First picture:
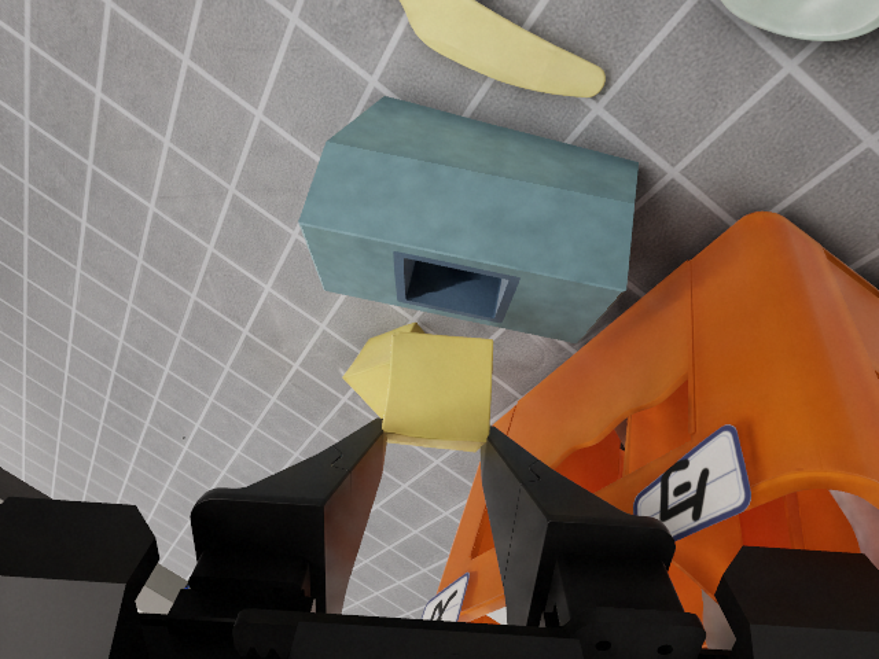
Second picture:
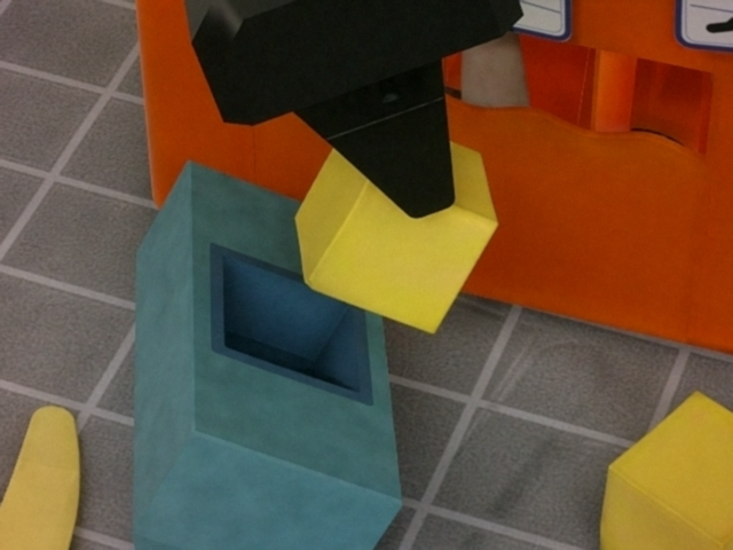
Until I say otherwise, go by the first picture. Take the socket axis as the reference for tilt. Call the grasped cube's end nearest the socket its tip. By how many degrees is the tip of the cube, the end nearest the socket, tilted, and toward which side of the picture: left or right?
8° to the left
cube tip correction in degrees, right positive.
8
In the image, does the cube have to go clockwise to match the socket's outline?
No.
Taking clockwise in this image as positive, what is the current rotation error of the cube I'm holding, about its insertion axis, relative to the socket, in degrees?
+2°
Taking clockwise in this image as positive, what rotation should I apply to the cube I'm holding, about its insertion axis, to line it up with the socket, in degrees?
-2°
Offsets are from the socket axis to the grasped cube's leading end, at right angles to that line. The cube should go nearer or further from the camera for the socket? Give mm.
Nearer, 9.5 mm.
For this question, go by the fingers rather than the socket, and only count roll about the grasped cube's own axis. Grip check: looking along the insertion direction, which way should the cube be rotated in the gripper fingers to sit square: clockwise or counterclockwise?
Counterclockwise
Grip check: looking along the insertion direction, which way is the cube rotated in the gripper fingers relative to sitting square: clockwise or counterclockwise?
Clockwise
